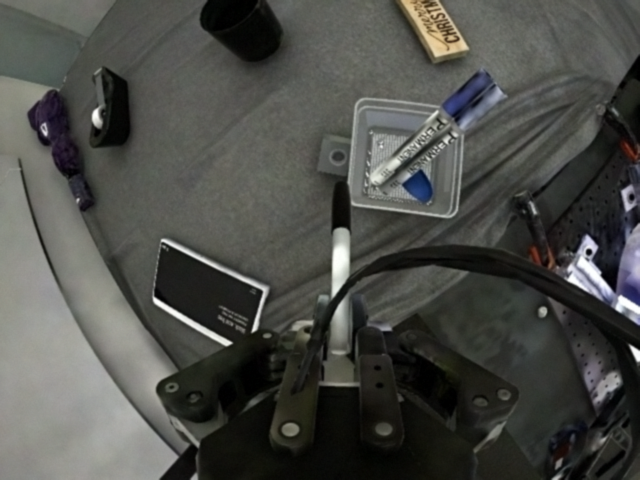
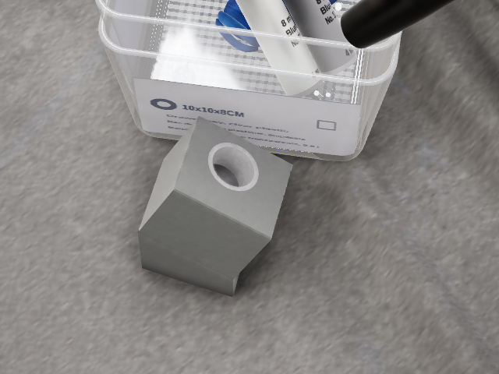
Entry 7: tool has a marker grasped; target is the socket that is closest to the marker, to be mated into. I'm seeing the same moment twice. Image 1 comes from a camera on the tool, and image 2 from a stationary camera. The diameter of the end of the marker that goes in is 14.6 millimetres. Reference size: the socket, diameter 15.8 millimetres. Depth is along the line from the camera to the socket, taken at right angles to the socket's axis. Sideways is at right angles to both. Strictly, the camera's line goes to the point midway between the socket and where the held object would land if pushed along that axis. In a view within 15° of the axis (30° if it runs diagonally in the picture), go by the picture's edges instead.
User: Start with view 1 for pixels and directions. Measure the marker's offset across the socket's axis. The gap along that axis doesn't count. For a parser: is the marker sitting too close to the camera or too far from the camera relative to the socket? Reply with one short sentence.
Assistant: It is too far from the camera.

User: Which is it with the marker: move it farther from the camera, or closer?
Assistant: Move it closer to the camera, 2 mm.

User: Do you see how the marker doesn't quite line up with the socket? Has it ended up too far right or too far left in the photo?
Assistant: It's ended up too far right.

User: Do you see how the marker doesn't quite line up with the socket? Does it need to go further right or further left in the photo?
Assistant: It needs to go further left.

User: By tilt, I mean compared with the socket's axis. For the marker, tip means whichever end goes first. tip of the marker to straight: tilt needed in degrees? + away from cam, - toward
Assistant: +18°
